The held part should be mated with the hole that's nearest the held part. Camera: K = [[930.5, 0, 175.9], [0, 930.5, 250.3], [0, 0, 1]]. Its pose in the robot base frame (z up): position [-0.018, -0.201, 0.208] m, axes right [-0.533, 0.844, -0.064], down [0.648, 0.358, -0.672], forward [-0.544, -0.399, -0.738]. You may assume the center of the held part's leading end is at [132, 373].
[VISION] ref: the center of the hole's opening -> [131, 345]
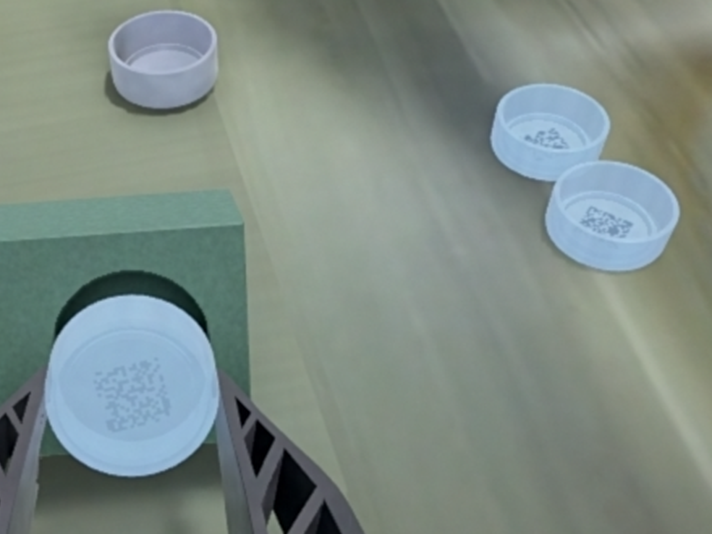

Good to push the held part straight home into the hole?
Yes. It's lined up and straight, so push it straight in.
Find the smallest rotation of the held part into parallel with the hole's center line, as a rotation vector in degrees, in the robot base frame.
[-1, 0, 0]
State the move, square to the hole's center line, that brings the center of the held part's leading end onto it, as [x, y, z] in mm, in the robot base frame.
[0.0, -0.1, 0.1]
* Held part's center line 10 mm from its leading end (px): [132, 394]
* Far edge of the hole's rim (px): [132, 416]
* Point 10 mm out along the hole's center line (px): [131, 364]
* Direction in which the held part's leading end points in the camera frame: [-0.04, -0.28, 0.96]
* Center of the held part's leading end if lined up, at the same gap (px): [131, 372]
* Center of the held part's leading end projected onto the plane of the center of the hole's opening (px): [132, 345]
